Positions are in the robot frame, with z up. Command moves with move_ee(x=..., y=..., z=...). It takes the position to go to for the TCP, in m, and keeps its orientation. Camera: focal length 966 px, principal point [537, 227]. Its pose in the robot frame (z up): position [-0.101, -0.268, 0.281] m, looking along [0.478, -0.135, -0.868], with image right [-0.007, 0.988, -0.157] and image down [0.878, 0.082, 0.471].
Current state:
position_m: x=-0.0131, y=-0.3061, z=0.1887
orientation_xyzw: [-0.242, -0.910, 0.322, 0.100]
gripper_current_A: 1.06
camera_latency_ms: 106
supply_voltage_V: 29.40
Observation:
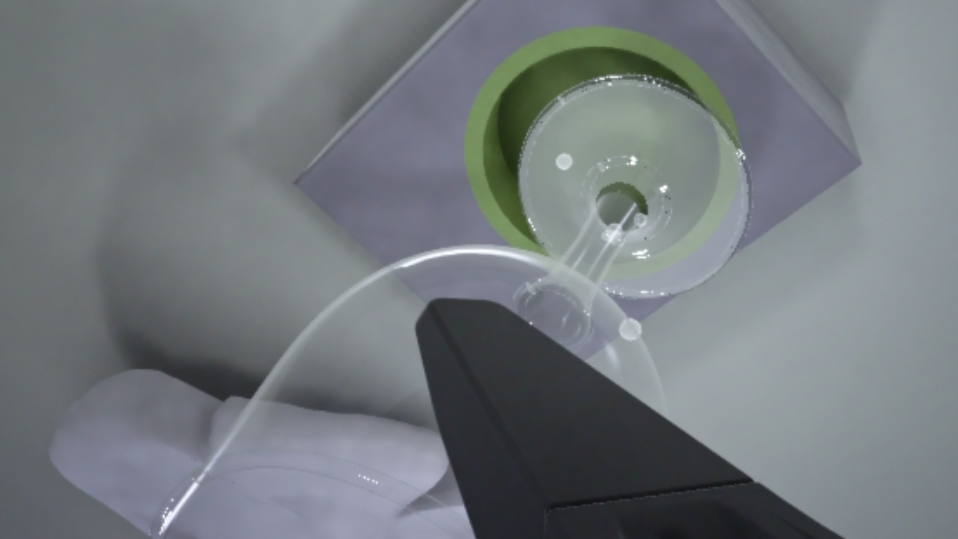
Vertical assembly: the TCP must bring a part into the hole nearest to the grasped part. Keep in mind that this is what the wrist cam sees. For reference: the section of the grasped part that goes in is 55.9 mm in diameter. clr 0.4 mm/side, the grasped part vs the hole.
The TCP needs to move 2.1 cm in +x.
move_ee(x=0.0079, y=-0.3061, z=0.1887)

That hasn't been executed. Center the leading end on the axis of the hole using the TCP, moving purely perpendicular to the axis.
move_ee(x=-0.0171, y=-0.3146, z=0.1887)
